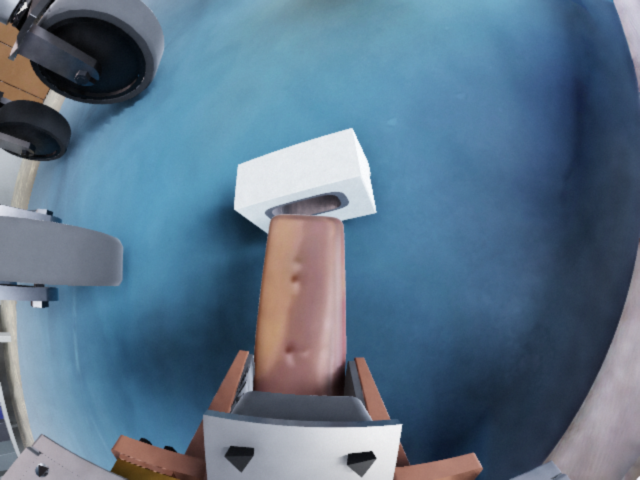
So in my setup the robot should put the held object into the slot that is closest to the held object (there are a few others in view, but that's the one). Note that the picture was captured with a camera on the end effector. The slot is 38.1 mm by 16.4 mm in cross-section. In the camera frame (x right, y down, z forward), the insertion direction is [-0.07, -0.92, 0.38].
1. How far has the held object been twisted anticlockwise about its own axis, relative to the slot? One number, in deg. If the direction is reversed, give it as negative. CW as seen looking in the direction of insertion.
-23
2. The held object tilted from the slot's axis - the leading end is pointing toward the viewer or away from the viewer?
toward
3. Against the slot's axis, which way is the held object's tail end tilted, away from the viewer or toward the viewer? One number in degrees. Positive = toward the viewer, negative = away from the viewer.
-7
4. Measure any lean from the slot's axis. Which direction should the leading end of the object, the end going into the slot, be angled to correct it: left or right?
left
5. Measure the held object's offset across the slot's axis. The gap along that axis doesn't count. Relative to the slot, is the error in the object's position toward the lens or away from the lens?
Toward the lens
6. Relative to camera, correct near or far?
Far
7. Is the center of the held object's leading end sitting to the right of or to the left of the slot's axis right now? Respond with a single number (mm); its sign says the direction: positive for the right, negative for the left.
+0.3
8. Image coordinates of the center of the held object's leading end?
(307, 217)
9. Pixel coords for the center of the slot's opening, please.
(306, 208)
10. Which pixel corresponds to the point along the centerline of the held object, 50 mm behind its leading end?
(301, 322)
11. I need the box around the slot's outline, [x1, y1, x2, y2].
[271, 194, 341, 219]
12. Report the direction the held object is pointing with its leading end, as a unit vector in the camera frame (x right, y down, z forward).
[0.05, -0.96, 0.27]
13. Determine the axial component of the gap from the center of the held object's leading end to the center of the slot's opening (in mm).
11.5 mm
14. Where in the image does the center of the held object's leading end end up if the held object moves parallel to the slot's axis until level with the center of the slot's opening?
(306, 197)
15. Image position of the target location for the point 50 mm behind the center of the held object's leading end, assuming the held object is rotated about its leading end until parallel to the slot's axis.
(313, 321)
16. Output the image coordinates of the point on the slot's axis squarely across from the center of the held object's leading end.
(307, 227)
